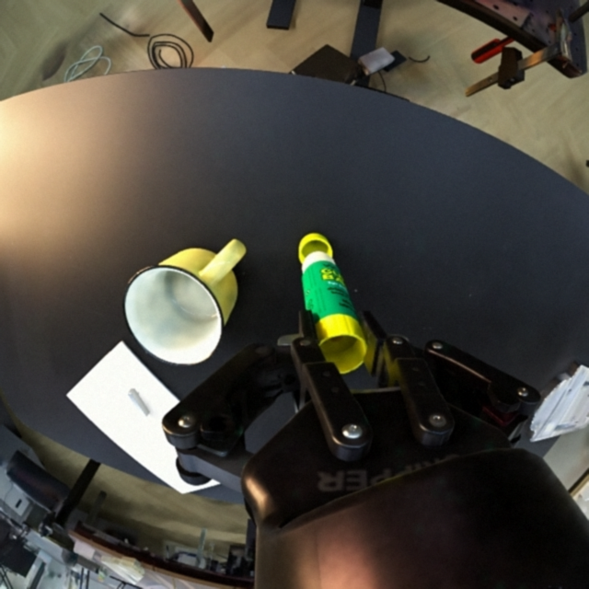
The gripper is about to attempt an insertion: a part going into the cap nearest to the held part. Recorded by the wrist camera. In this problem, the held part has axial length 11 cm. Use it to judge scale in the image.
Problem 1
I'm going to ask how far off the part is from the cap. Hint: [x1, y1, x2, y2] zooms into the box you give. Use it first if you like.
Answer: [250, 210, 380, 340]
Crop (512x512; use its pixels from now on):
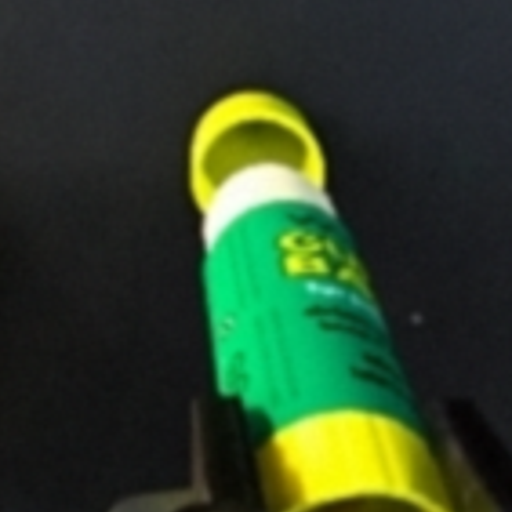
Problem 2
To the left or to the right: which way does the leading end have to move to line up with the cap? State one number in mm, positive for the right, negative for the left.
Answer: -1.0
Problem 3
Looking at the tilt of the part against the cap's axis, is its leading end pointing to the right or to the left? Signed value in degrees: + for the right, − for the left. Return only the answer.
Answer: -4
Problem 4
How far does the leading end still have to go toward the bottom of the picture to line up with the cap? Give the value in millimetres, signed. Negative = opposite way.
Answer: -2.7
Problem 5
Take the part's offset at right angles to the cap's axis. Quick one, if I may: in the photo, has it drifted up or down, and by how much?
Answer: Down, 2.7 mm
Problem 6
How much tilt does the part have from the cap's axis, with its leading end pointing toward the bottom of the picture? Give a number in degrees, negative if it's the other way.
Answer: -10
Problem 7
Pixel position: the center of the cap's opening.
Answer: (257, 175)
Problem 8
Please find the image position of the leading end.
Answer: (267, 217)
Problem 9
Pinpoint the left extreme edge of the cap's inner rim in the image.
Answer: (198, 175)
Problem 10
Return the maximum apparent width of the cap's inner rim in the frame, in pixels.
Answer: 118 px
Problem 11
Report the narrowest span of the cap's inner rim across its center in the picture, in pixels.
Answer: 113 px
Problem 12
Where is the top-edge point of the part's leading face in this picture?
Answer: (270, 163)
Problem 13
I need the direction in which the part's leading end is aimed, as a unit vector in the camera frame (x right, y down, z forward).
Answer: [-0.04, -0.51, 0.86]
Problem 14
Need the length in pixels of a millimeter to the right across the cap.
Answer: 4.3
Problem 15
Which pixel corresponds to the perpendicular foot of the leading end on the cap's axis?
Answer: (263, 204)
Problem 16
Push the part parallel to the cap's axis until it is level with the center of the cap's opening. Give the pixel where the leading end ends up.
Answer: (261, 187)
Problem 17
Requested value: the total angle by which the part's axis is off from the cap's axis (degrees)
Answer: 10 degrees
